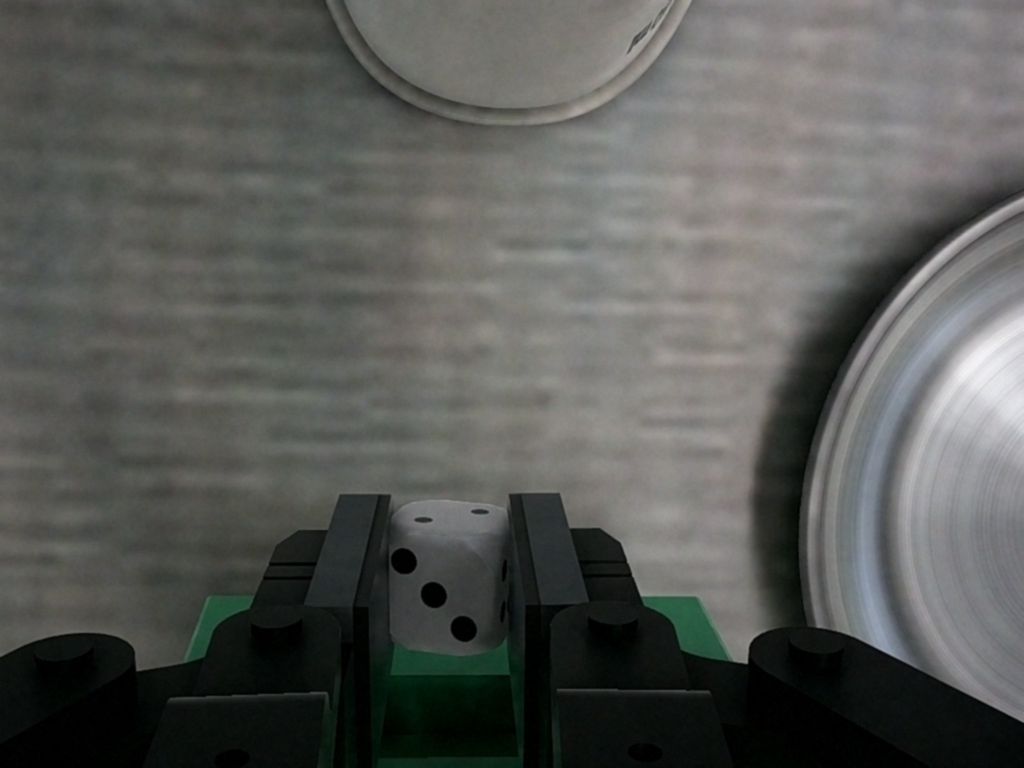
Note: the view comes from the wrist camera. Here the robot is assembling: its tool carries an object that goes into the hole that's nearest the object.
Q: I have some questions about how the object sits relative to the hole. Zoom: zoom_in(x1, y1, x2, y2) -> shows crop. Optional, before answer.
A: zoom_in(260, 398, 630, 768)
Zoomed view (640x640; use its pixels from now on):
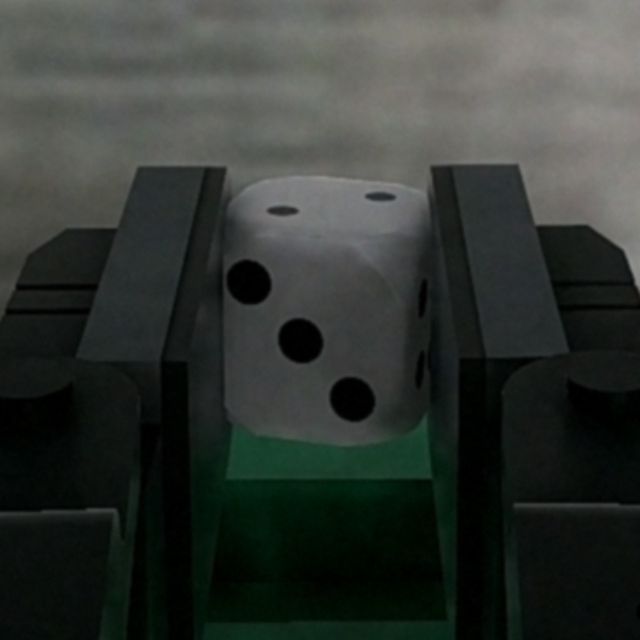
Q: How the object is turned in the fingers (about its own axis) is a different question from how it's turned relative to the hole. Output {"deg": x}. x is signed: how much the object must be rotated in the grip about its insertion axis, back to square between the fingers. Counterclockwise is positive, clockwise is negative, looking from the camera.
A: {"deg": 15}
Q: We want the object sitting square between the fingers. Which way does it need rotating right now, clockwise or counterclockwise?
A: It needs rotating counterclockwise, by 15°.
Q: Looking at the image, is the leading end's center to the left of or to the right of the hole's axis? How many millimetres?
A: 0 mm
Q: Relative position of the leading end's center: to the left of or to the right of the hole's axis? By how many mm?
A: 0 mm
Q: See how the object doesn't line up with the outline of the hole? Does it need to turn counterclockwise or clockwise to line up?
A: counterclockwise
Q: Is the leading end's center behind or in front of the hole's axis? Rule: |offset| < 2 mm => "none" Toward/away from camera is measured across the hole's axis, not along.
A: none
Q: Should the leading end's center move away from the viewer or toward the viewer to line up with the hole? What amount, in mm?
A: away, 1 mm
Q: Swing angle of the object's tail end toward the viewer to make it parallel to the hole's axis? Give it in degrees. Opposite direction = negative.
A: 4
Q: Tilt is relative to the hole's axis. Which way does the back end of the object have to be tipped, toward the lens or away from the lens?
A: Toward the lens
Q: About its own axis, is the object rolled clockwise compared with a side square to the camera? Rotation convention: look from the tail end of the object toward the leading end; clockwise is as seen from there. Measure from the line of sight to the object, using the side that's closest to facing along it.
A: yes
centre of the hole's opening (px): (327, 545)
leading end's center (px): (326, 406)
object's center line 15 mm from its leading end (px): (332, 216)
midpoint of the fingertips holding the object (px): (329, 322)
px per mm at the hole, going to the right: 12.8
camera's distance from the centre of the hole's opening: 16.9 cm
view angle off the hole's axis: 60°
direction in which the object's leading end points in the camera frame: [-0.04, 0.98, 0.18]
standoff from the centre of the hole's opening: 12 mm
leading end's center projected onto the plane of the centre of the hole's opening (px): (322, 549)
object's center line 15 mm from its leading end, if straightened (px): (332, 222)
